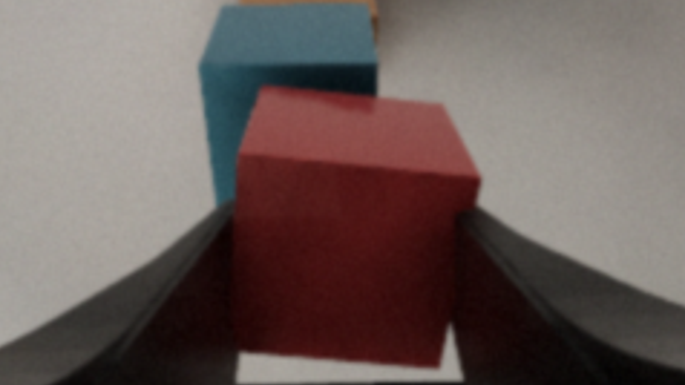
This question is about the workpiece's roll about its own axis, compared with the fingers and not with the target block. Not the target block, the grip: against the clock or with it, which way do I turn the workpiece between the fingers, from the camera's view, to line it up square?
against
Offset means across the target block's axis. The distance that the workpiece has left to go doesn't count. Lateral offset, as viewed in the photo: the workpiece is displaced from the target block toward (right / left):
Right
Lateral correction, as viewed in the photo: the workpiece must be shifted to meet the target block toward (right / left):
Left
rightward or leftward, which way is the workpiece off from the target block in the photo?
rightward
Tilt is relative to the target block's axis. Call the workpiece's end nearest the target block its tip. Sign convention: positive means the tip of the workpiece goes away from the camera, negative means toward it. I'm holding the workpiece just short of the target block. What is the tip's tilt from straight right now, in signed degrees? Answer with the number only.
10
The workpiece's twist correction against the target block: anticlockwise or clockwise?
The twist correction is anticlockwise.
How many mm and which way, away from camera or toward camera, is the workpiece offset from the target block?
4 mm away from the camera.
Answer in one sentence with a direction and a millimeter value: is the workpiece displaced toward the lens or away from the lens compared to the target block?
It is displaced 4 mm away from the lens.
